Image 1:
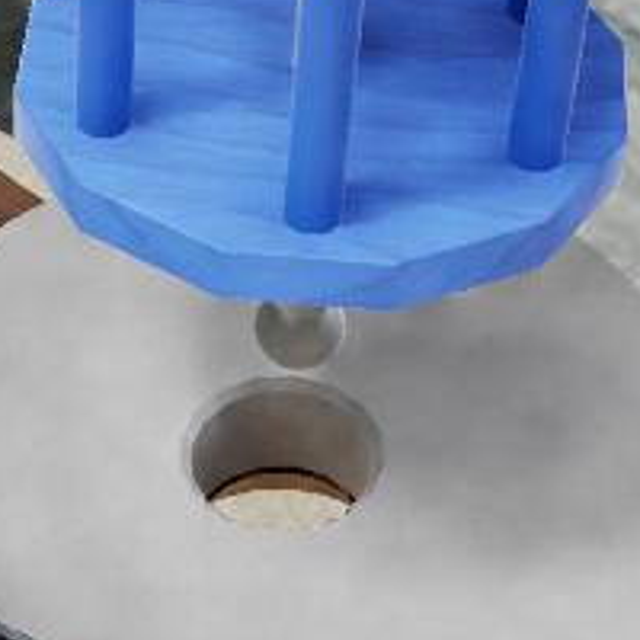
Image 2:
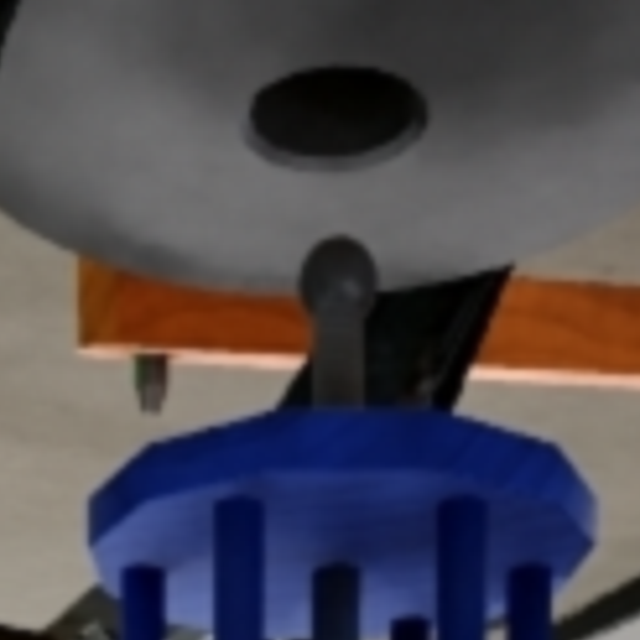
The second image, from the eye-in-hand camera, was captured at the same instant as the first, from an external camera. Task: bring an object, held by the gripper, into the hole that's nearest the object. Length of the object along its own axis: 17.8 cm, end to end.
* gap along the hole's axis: 11.4 mm
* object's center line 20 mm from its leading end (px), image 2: [337, 449]
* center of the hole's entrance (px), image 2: [334, 122]
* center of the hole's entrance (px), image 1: [281, 453]

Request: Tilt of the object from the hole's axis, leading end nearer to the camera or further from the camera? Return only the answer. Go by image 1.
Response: nearer

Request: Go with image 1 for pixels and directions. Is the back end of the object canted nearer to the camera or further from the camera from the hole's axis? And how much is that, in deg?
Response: 6° further
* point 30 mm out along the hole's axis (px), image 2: [333, 448]

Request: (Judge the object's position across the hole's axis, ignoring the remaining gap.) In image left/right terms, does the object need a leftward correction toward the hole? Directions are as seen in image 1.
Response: Yes

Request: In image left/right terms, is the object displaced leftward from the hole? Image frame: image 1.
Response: No
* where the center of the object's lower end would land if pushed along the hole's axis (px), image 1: [294, 443]
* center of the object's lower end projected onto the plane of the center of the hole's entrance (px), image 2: [338, 113]

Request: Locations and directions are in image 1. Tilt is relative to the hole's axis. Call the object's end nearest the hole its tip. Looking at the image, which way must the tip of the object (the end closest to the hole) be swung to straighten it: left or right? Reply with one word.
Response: right

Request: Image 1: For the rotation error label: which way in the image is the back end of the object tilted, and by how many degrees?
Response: Right, 3°

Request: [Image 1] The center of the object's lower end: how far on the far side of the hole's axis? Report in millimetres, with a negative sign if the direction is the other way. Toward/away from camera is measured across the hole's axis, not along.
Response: 1.2
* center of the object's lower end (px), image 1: [296, 359]
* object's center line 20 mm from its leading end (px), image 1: [312, 181]
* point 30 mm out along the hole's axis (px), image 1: [284, 220]
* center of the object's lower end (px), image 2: [338, 242]
